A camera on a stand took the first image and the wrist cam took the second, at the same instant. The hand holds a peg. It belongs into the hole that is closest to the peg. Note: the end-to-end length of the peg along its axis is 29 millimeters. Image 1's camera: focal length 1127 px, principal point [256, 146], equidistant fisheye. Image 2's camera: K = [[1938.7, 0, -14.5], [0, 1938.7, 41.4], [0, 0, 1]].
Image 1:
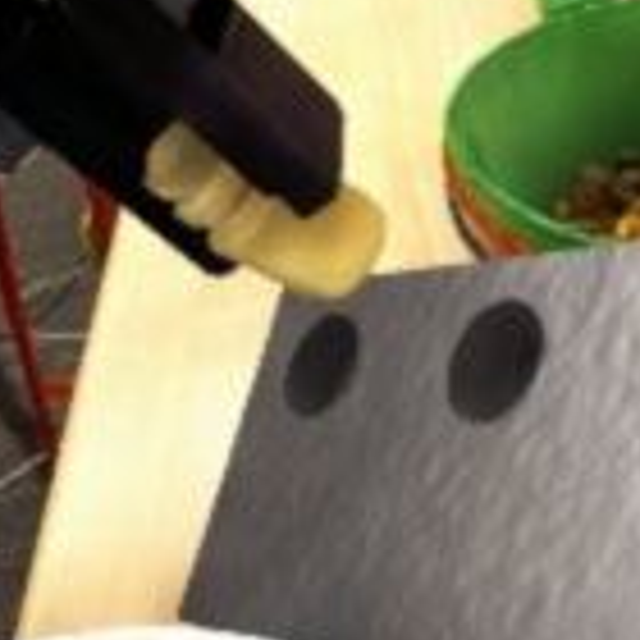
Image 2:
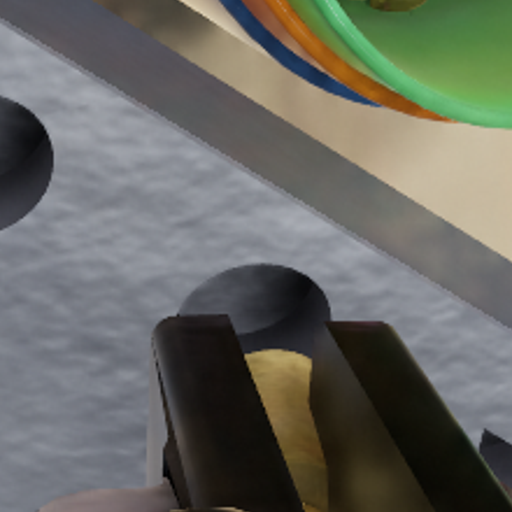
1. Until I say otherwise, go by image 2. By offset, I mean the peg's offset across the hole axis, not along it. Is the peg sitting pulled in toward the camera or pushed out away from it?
Pulled in toward the camera, 8.6 mm.
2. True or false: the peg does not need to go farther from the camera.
False
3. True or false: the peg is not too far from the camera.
True
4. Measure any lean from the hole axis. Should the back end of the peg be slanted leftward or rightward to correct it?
It should be slanted rightward.
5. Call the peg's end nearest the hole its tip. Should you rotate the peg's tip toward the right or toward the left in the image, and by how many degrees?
Toward the left, 3°
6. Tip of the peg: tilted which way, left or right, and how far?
3° to the right
